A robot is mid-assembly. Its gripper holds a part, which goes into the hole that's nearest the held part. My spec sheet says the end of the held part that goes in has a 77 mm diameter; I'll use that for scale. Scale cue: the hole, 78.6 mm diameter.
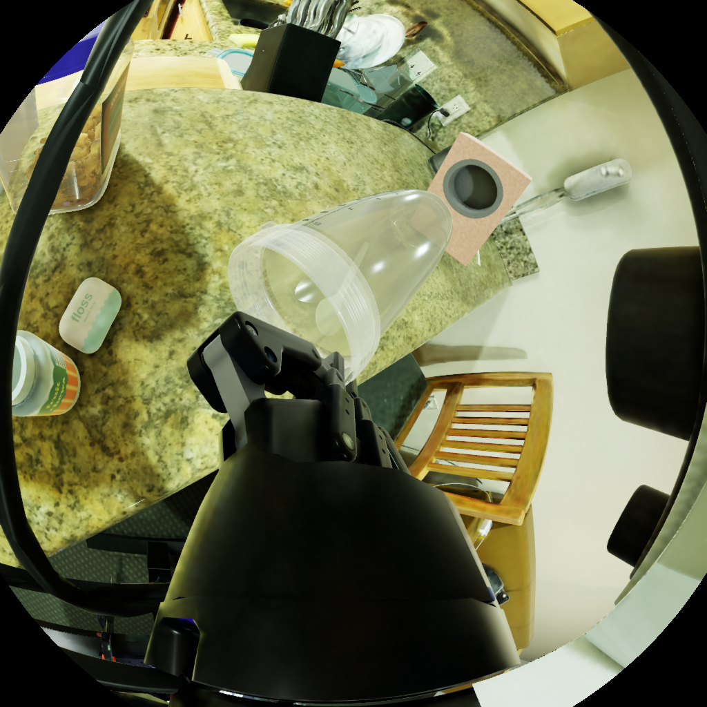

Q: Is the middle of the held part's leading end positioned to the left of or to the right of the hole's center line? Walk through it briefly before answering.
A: Leading end at (423, 220), hole at (472, 189)
Gap along the axis ≈ 193.1 mm
Pushed straight in, it lands at (467, 193)
Its miss has a component of 3.8 px to the left
Scale that way ≈ 0.63 px/mm
Offset = 3.8 / 0.63 = 6.0 mm
Answer: Left
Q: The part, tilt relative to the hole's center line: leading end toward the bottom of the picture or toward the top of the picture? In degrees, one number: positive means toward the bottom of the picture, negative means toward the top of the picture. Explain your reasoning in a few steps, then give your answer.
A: Leading end at (423, 220)
50 mm back along its center line: (400, 235)
If it were straight, that would be at (401, 234)
The difference has a component of 1.9 px toward the bottom of the picture
At about 1.04 px/mm, that's 1.9 / 1.04 = 1.8 mm
Its back end leans asin(1.8 / 50) = 2° that way, so its leading end points toward the top of the picture
Answer: -2
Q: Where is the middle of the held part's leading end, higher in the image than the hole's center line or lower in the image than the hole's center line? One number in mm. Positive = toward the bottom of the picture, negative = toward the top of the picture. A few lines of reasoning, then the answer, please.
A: Leading end at (423, 220), hole at (472, 189)
Gap along the axis ≈ 193.1 mm
Pushed straight in, it lands at (467, 193)
Its miss has a component of 4.9 px toward the bottom of the picture
Scale that way ≈ 0.6 px/mm
Offset = 4.9 / 0.6 = 8.2 mm
Answer: 8.2
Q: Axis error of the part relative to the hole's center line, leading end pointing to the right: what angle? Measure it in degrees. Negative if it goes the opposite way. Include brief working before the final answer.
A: Leading end at (423, 220)
50 mm back along its center line: (400, 235)
If it were straight, that would be at (401, 234)
The difference has a component of 1.4 px to the left
At about 1.07 px/mm, that's 1.4 / 1.07 = 1.3 mm
Its back end leans asin(1.3 / 50) = 1° that way, so its leading end points to the right
Answer: 1
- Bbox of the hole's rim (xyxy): [448, 164, 497, 213]
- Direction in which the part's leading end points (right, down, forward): [0.58, -0.61, 0.54]
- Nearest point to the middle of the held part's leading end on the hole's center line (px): (429, 214)
